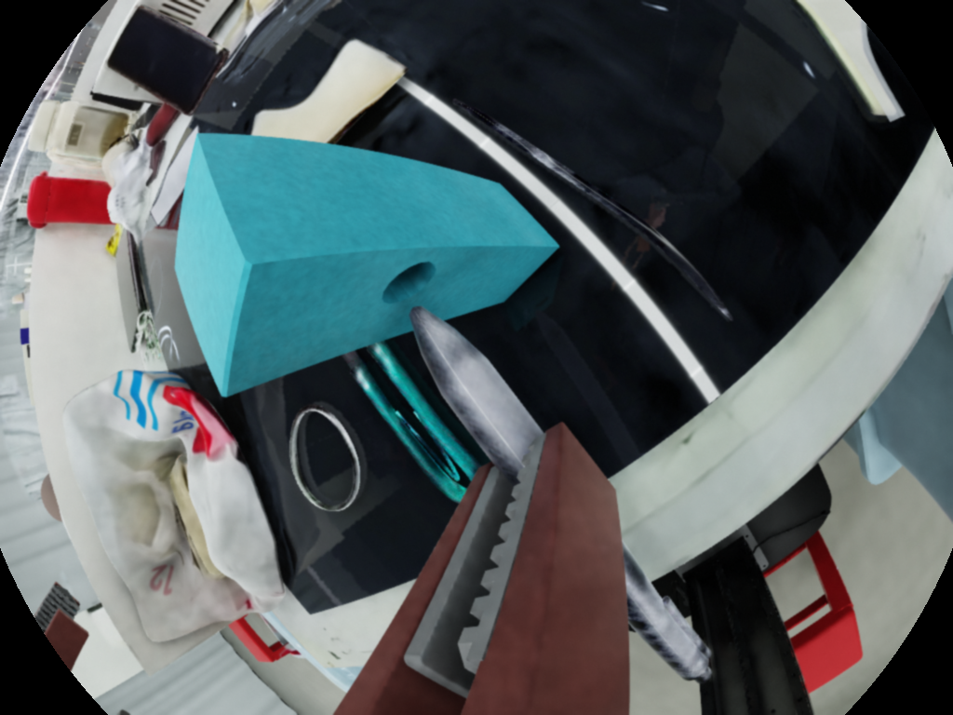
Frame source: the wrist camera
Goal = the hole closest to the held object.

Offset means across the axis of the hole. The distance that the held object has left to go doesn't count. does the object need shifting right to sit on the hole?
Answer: yes

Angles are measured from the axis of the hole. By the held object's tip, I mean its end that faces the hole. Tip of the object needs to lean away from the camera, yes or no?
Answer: Yes

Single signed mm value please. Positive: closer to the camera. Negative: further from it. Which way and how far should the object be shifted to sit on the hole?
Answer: 5.6
